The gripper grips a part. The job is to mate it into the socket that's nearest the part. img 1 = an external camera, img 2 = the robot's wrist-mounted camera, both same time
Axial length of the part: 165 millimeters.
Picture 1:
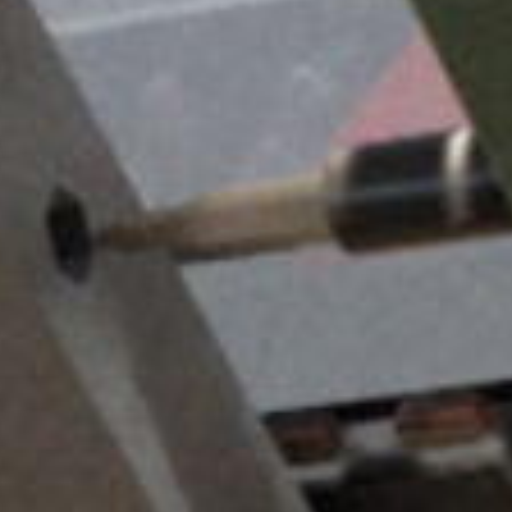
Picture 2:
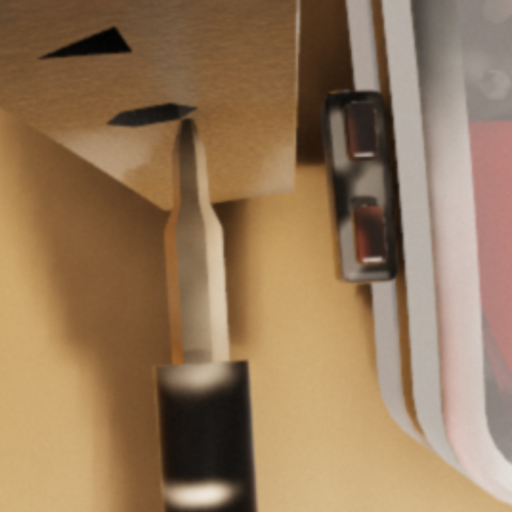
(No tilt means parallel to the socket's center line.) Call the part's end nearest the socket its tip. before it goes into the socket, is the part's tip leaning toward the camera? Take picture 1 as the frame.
no
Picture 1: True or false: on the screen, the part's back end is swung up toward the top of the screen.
False
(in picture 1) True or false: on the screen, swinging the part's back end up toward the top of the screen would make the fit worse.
False
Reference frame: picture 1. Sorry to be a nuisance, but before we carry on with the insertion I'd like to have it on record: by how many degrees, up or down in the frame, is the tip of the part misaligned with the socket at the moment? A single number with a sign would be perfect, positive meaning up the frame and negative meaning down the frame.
+2°
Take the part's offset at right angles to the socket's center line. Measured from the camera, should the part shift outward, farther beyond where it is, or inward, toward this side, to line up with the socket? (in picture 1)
Inward
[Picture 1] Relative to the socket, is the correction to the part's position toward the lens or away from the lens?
Toward the lens
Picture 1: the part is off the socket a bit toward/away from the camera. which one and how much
away, 3 mm
